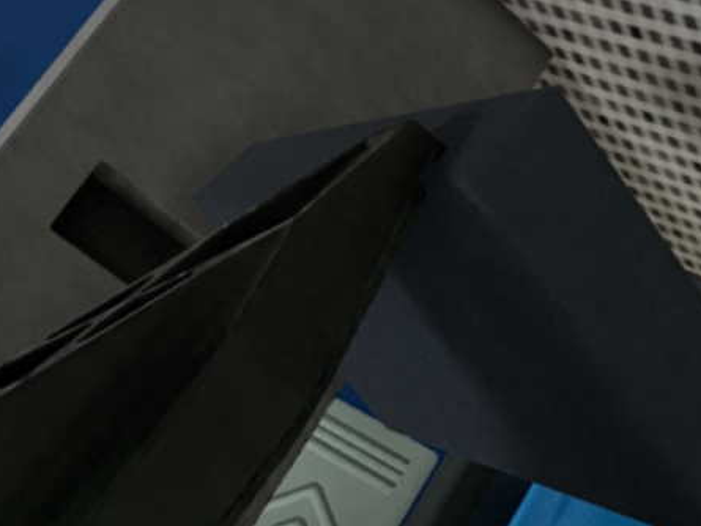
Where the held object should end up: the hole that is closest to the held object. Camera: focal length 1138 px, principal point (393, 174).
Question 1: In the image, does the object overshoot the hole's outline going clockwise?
Yes.

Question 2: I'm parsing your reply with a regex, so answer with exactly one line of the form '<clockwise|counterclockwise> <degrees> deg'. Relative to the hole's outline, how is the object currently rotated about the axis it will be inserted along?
clockwise 12 deg

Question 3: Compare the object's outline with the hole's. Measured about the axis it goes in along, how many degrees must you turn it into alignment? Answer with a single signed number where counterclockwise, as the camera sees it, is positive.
+12 degrees

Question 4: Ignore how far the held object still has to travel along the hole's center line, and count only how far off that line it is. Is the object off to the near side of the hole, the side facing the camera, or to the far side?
far

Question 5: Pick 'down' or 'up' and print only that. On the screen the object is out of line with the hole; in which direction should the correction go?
down

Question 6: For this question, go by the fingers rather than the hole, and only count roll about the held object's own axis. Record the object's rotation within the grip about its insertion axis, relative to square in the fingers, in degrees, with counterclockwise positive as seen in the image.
-6°

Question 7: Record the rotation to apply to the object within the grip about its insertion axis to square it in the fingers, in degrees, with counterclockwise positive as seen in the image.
+6°
